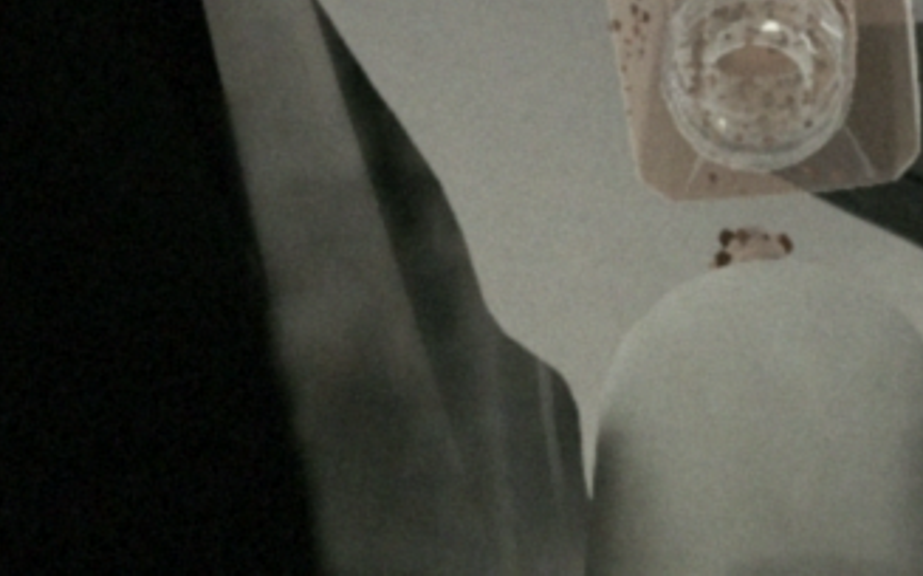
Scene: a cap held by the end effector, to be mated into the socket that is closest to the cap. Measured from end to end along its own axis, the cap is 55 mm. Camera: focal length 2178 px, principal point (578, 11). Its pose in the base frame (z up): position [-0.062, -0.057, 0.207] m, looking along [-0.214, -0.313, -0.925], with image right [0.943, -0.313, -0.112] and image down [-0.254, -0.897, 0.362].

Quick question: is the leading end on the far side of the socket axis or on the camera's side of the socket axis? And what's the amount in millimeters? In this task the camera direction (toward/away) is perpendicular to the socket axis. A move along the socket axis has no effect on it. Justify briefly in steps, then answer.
Leading end at (751, 256), socket at (755, 95)
Gap along the axis ≈ 17.7 mm
Pushed straight in, it lands at (762, 121)
Its miss has a component of 25.4 px away from the camera
Scale that way ≈ 15.07 px/mm
Offset = 25.4 / 15.07 = 1.7 mm
So: far side, 1.7 mm
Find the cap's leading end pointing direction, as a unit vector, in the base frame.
[-0.12, -0.15, -0.98]
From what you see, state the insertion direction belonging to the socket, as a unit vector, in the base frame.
[0.00, 0.00, -1.00]
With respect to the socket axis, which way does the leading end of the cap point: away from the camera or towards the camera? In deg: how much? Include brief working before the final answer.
If it were straight, the cap would be seen about 28° from end-on
It's seen about 17° from end-on
Its tail end leans 28 - 17 = 11° towards the camera, so its leading end points away from the camera
So: away, 11 deg
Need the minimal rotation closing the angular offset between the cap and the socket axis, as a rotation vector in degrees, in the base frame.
[9, -7, 0]
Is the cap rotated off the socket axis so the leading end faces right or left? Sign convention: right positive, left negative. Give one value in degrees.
-3
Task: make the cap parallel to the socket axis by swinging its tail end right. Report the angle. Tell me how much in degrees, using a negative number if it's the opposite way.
-3
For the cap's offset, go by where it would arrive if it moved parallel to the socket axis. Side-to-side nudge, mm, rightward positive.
-0.6 mm
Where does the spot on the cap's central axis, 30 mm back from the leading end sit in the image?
(777, 480)
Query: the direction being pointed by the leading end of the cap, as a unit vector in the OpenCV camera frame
[0.04, -0.19, 0.98]
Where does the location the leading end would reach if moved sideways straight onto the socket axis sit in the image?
(742, 227)
